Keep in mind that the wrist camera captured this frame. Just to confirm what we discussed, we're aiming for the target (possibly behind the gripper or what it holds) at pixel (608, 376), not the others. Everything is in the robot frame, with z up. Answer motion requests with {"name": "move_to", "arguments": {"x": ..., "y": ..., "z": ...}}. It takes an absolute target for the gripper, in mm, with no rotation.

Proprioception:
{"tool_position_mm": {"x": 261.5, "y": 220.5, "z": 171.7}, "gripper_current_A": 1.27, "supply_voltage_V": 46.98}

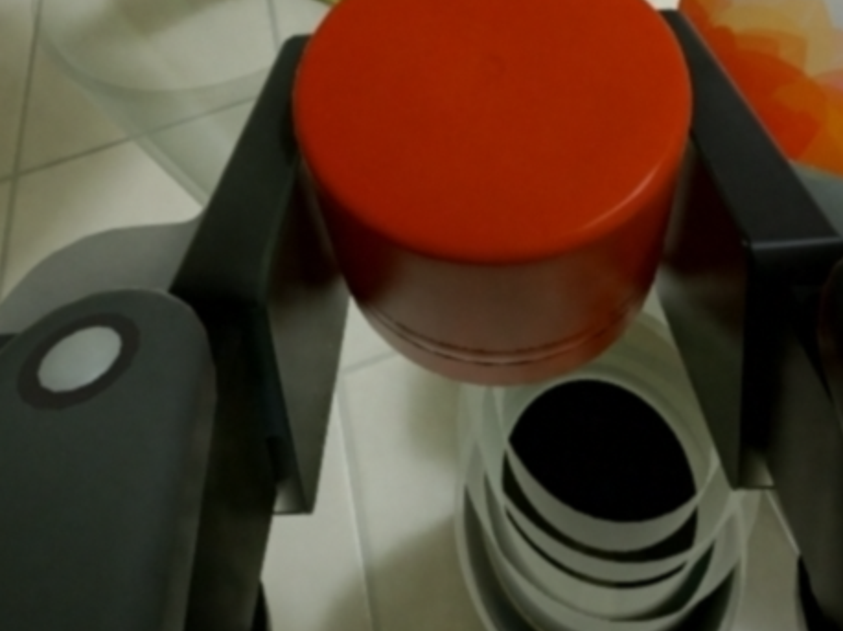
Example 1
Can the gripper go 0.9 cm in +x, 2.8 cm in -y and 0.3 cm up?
{"name": "move_to", "arguments": {"x": 270.5, "y": 192.5, "z": 174.7}}
